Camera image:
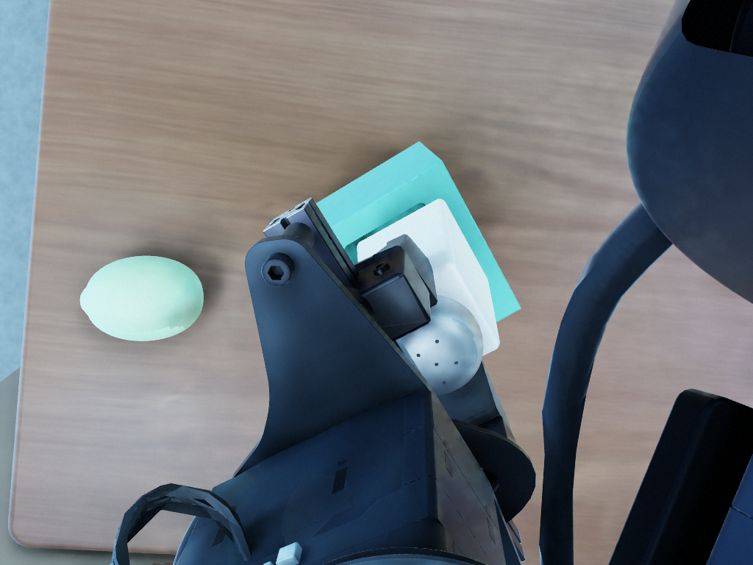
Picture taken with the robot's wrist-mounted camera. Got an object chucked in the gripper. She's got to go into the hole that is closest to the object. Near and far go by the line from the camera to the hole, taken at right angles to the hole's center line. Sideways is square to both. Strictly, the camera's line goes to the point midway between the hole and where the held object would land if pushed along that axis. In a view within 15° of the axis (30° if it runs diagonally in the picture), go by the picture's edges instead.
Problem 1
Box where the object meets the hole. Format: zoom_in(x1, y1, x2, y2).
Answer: zoom_in(250, 90, 600, 440)
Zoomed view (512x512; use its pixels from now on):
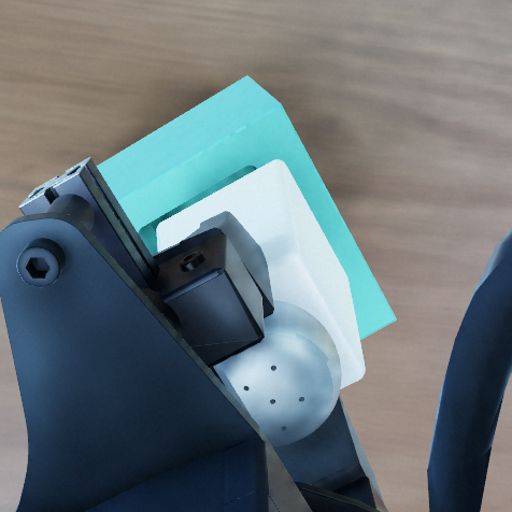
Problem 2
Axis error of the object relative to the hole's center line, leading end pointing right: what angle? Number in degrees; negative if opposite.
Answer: 6.0
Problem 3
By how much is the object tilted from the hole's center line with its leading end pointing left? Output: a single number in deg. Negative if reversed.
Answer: -6.0
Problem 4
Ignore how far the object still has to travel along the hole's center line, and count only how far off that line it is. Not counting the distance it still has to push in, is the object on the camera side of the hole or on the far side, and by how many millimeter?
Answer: On the camera side, 4 mm.
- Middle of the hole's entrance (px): [228, 255]
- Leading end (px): [252, 253]
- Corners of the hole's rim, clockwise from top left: [134, 231], [253, 161], [319, 278], [205, 342]
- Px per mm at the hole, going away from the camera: 3.5
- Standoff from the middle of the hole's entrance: 18 mm
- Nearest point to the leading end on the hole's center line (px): [237, 278]
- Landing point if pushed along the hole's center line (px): [242, 232]
